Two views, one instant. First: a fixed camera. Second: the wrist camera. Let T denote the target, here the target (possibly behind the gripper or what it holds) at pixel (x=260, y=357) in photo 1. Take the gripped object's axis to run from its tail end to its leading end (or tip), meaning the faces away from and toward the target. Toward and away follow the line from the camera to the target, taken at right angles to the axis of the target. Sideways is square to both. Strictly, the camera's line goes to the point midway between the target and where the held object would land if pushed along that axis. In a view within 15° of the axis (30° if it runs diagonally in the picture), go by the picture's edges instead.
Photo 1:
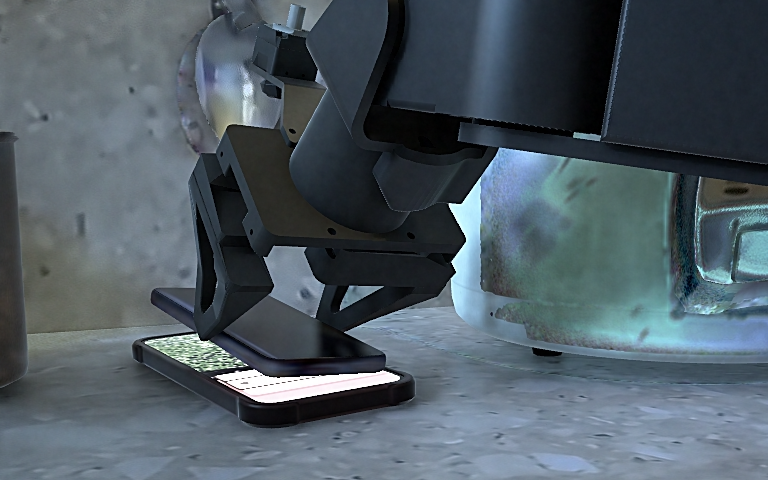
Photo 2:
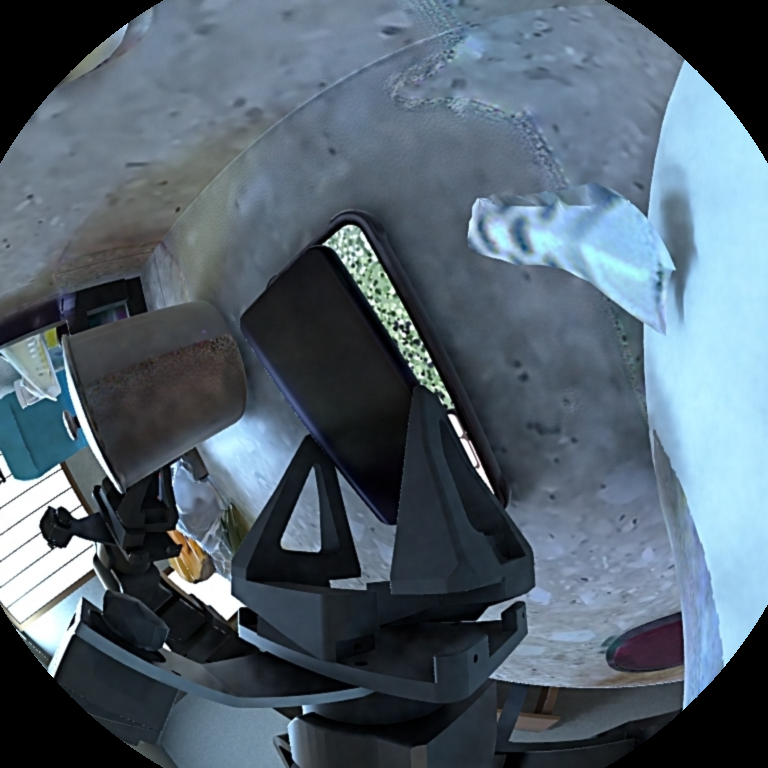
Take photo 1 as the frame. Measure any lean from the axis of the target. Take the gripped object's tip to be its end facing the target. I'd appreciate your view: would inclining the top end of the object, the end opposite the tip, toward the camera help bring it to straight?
No
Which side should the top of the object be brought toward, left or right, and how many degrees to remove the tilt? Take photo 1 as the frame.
Left, 8°
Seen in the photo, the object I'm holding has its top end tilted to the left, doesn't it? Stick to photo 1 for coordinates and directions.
No
